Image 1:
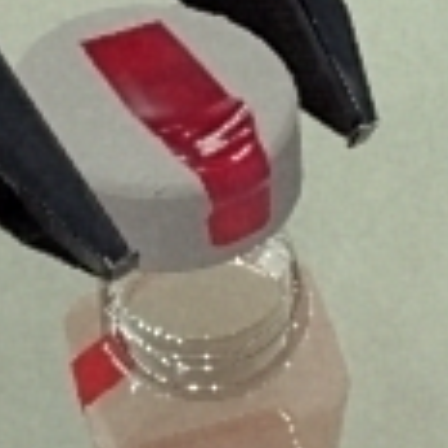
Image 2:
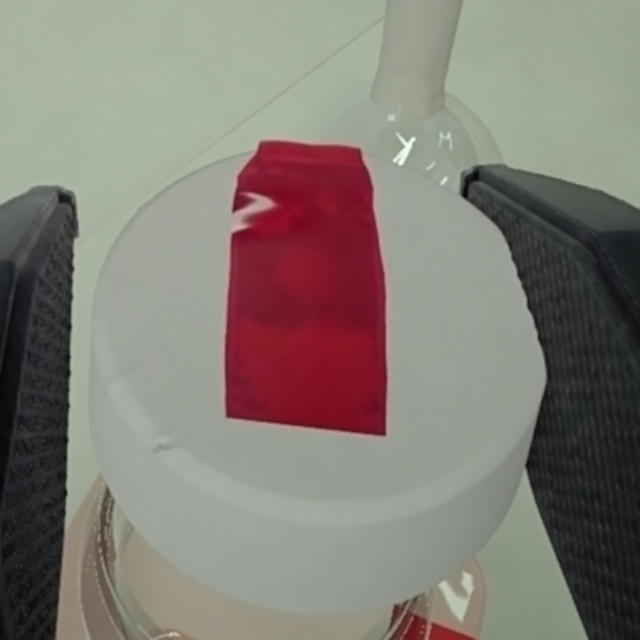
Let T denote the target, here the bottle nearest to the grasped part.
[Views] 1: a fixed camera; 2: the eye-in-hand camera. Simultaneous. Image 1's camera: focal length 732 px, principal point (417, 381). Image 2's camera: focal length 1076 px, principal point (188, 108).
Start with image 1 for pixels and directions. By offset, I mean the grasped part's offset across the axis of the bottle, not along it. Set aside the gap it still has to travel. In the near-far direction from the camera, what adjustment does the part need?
Move it farther from the camera.
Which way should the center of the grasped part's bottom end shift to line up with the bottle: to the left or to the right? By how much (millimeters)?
3.1 mm right
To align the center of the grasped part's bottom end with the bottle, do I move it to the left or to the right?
Right
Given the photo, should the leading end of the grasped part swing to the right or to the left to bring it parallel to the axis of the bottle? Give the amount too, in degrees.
0.2° left
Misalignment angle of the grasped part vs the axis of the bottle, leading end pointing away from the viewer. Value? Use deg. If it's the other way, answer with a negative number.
-0.9
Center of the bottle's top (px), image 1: (201, 261)
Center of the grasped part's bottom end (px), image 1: (170, 168)
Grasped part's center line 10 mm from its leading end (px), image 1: (162, 115)
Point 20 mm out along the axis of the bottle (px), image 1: (193, 182)
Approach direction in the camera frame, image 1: [-0.18, 0.49, 0.85]
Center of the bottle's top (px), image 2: (260, 511)
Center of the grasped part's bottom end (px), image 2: (306, 393)
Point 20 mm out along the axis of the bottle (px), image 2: (268, 411)
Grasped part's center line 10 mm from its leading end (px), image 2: (313, 331)
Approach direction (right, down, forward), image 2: [0.00, 0.73, 0.68]
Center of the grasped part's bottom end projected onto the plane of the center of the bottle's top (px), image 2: (290, 517)
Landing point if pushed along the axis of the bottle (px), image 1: (184, 266)
